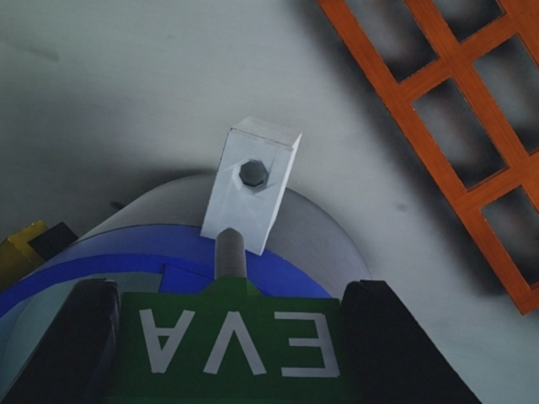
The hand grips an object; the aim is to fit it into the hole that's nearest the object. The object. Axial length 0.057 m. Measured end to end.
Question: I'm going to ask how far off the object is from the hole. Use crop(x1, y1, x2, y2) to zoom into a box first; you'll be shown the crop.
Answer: crop(140, 130, 330, 320)
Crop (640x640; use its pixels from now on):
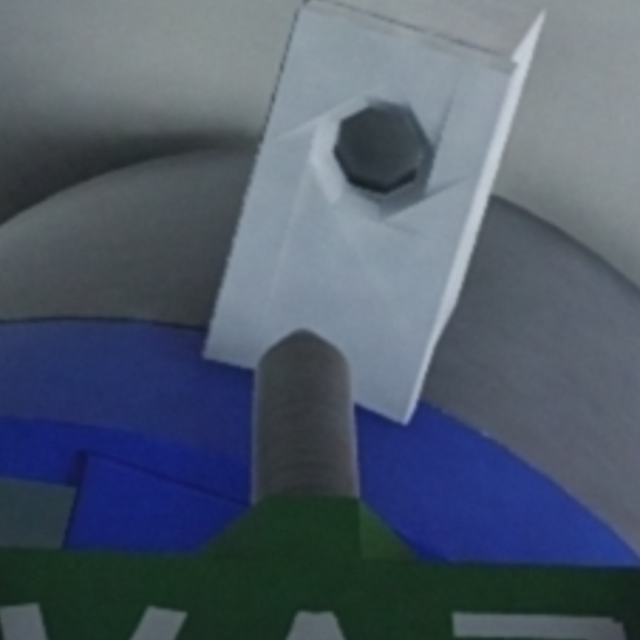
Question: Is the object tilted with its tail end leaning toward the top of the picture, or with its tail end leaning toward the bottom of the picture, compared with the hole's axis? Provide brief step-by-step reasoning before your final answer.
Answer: Leading end at (302, 341)
30 mm back along its center line: (307, 618)
If it were straight, that would be at (179, 518)
The difference has a component of 101.5 px toward the bottom of the picture
At about 18.65 px/mm, that's 101.5 / 18.65 = 5.4 mm
Its tail end leans asin(5.4 / 30) = 10° that way, so its leading end points toward the top of the picture
Answer: Down
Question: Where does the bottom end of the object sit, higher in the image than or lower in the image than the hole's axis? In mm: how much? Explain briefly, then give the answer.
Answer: Leading end at (302, 341), hole at (370, 158)
Gap along the axis ≈ 35.2 mm
Pushed straight in, it lands at (391, 214)
Its miss has a component of 54.7 px toward the bottom of the picture
Scale that way ≈ 12.2 px/mm
Offset = 54.7 / 12.2 = 4.5 mm
Answer: Lower, 4.5 mm
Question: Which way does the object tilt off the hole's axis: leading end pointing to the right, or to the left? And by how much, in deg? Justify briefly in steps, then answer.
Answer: Leading end at (302, 341)
30 mm back along its center line: (307, 618)
If it were straight, that would be at (179, 518)
The difference has a component of 120.5 px to the right
At about 19.63 px/mm, that's 120.5 / 19.63 = 6.1 mm
Its tail end leans asin(6.1 / 30) = 12° that way, so its leading end points to the left
Answer: Left, 12°
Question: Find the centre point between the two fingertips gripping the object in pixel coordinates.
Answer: (305, 630)
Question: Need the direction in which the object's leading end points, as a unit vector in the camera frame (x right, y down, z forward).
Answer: [-0.07, -0.42, 0.91]
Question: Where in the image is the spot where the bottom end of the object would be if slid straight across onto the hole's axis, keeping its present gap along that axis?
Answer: (274, 272)
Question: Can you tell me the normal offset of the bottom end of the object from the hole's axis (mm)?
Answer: 4.8 mm
